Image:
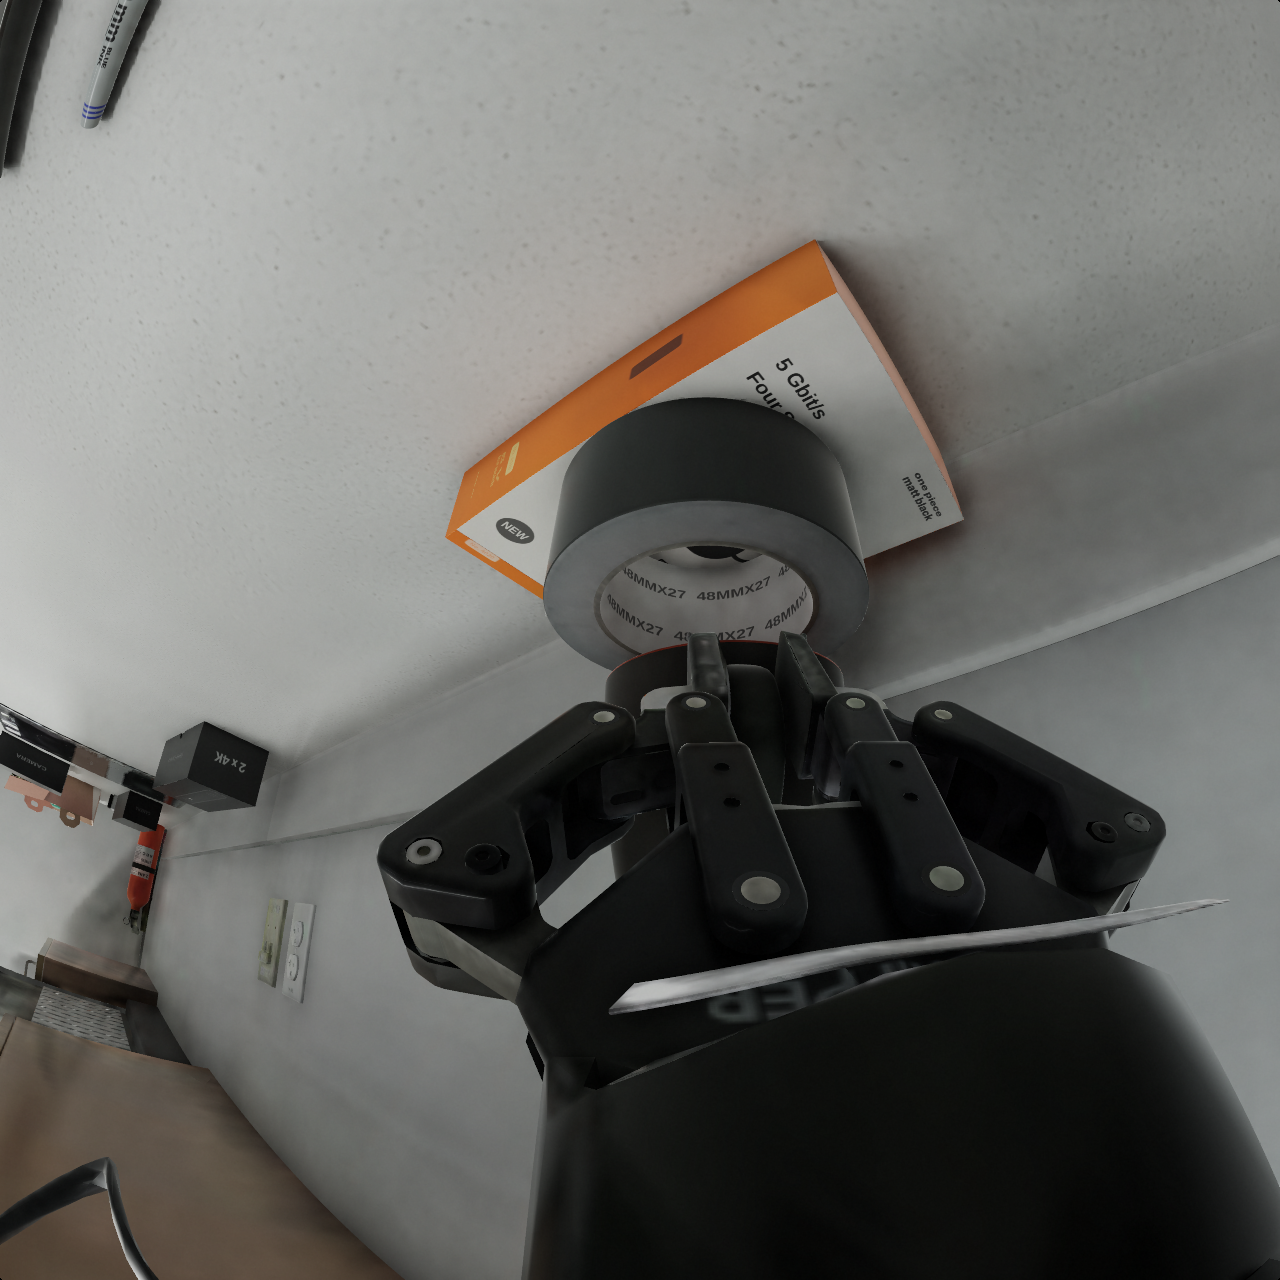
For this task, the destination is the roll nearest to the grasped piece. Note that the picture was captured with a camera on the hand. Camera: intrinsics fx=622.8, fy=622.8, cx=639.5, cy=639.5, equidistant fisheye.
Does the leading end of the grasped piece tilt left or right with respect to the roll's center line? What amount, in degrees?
left, 0.5 degrees

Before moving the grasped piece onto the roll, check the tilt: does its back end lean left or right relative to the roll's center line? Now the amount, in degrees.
right, 0.5 degrees

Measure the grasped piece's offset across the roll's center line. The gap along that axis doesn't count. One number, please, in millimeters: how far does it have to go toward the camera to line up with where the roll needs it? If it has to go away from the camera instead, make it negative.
+20.5 mm

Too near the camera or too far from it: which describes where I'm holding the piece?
Too far from it.

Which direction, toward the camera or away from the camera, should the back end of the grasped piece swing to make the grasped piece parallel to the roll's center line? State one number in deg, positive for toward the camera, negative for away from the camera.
7.1

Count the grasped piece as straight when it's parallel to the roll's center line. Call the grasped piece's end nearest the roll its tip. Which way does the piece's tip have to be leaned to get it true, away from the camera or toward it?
Away

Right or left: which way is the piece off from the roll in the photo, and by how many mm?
Right, 6.0 mm

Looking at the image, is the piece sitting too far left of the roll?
No

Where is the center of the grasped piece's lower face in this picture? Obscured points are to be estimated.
(724, 687)

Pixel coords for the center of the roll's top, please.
(706, 614)

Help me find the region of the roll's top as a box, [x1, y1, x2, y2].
[543, 499, 870, 688]

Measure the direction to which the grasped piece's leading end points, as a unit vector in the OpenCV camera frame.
[0.02, -0.91, 0.41]

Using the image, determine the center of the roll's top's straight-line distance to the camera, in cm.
22.3 cm

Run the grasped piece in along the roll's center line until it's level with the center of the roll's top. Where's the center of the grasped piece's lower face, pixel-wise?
(723, 643)

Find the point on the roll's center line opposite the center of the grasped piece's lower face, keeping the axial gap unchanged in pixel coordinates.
(707, 660)
